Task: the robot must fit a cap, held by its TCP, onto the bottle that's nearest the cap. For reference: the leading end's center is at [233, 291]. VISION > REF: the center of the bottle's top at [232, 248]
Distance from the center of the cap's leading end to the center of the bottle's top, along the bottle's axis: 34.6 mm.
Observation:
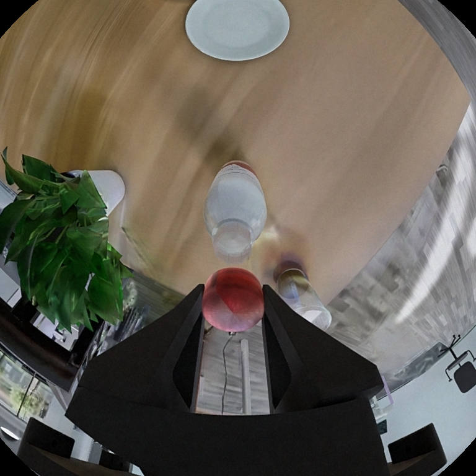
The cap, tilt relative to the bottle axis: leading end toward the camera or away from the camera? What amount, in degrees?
Away, 3°

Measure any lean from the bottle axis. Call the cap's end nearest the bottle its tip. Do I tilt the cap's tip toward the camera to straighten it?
Yes.

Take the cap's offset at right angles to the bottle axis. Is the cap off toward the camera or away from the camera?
away from the camera
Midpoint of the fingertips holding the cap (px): [233, 293]
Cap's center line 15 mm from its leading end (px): [233, 310]
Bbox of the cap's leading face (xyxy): [204, 267, 262, 312]
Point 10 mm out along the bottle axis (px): [232, 256]
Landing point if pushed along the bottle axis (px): [234, 257]
